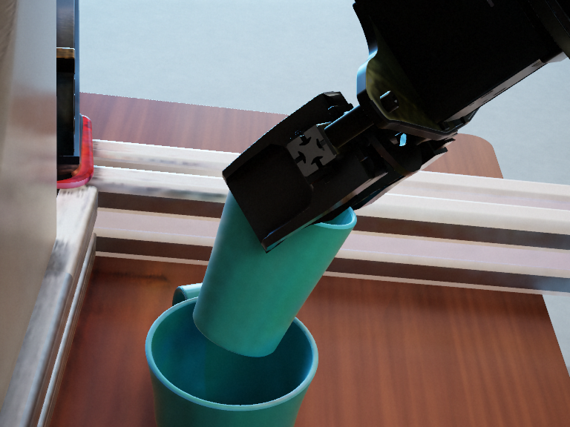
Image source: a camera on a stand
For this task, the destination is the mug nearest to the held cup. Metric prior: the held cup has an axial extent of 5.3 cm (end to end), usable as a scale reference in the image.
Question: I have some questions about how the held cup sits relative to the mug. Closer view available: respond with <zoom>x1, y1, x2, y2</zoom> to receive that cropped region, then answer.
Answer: <zoom>130, 127, 430, 427</zoom>
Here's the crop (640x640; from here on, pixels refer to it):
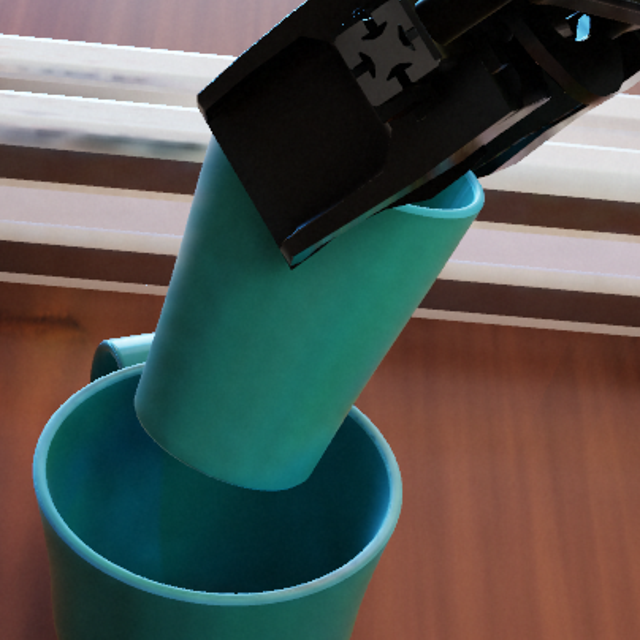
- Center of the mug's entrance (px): (219, 469)
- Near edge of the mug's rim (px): (205, 590)
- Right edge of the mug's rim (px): (391, 488)
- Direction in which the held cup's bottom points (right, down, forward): [-0.39, 0.86, 0.33]
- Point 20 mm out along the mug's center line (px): (231, 369)
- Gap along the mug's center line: 7 mm

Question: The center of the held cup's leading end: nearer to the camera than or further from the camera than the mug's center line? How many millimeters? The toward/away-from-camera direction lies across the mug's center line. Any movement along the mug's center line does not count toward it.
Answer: 0 mm

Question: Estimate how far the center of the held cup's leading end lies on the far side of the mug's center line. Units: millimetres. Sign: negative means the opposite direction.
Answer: 0

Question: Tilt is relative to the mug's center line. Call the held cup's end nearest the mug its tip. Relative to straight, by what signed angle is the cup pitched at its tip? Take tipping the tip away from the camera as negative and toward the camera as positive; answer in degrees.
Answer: +12.7°

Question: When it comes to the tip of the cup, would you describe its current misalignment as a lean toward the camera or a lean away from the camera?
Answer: Toward

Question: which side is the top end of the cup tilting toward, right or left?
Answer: right
